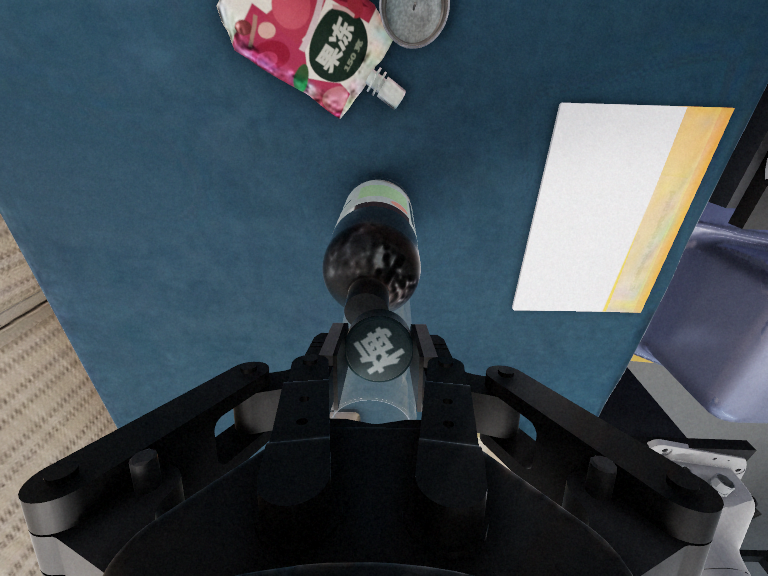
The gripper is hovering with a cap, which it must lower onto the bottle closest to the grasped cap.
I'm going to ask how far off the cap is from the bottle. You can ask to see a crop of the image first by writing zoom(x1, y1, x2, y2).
zoom(310, 240, 450, 380)
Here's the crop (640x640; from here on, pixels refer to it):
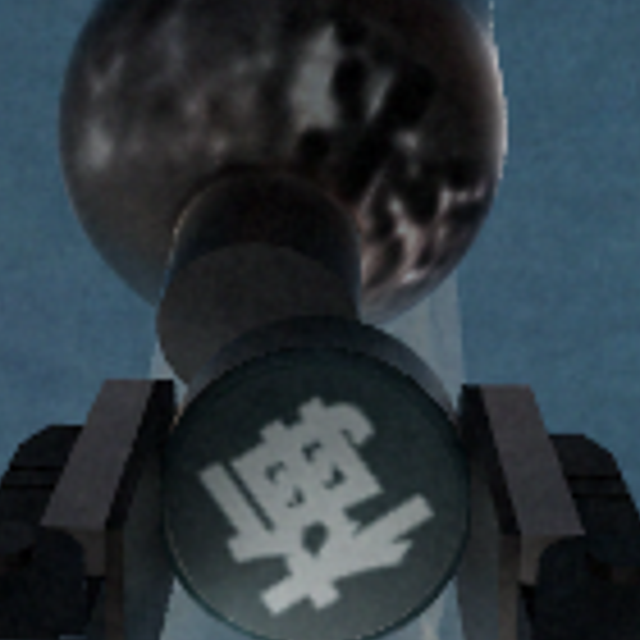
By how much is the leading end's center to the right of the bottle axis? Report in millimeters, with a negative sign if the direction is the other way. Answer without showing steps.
7.4
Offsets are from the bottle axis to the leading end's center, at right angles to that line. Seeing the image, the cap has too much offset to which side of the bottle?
The right
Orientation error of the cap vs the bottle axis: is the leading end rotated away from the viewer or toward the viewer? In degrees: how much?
21 degrees away
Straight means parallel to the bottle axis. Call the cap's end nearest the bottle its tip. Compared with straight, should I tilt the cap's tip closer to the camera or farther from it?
Closer to the camera.
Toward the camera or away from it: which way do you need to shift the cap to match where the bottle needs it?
Away
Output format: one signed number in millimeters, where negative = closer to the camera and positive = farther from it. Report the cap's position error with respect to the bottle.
-4.0
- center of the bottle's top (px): (258, 331)
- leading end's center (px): (316, 457)
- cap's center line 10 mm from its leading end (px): (315, 490)
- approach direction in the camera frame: [0.02, -0.50, 0.86]
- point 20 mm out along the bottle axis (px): (246, 436)
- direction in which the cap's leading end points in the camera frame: [0.00, -0.16, 0.99]
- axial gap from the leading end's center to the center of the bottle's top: 27.5 mm
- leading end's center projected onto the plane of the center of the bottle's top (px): (324, 307)
